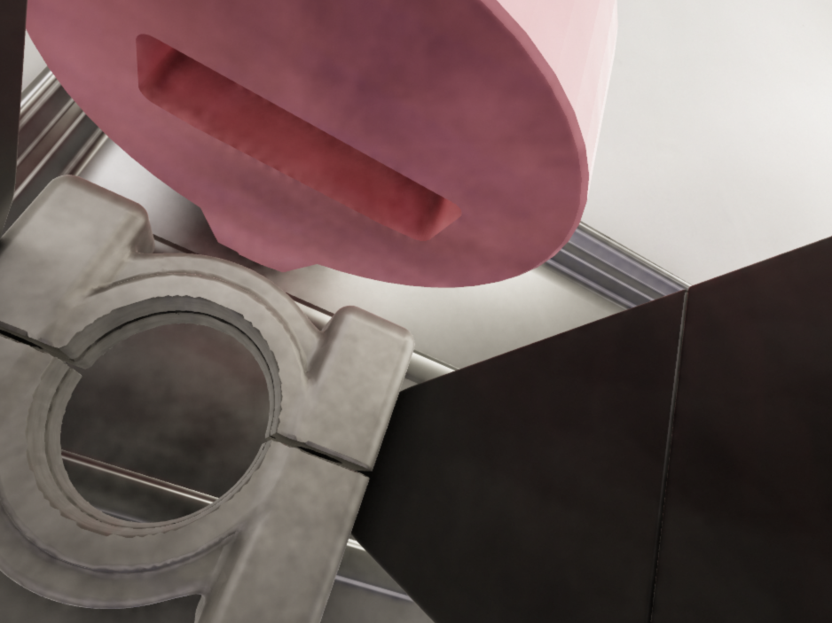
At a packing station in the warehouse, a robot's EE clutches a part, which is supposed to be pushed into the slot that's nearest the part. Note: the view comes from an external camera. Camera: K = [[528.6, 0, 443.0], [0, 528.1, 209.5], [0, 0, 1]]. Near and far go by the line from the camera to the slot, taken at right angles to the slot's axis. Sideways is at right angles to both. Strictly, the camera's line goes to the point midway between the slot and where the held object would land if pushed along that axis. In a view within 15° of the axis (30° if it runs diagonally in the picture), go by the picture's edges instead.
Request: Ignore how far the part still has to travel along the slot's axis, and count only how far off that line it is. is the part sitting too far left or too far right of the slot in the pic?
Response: too far right

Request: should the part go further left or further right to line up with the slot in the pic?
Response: further left
